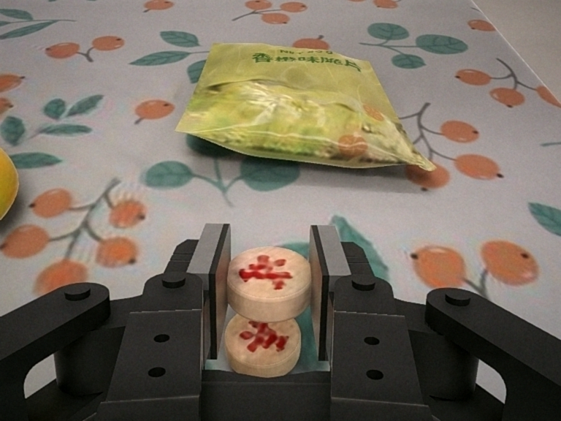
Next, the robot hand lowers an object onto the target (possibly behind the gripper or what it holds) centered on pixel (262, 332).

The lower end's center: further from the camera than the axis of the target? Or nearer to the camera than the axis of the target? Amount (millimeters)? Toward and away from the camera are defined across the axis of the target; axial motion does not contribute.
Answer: 5.6 mm nearer

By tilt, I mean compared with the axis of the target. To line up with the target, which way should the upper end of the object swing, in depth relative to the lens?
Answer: Toward the lens

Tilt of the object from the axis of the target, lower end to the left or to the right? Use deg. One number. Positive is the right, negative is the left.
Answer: 0

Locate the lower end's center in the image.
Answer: (269, 296)

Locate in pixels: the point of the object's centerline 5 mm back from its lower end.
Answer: (269, 282)

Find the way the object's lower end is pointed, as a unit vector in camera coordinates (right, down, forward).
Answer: [-0.02, 0.86, 0.51]

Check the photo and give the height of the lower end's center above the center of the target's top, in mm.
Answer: 23.8

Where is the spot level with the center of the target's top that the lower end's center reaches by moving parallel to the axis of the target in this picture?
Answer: (269, 347)

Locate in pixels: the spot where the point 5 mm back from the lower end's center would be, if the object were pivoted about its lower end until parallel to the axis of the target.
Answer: (269, 284)
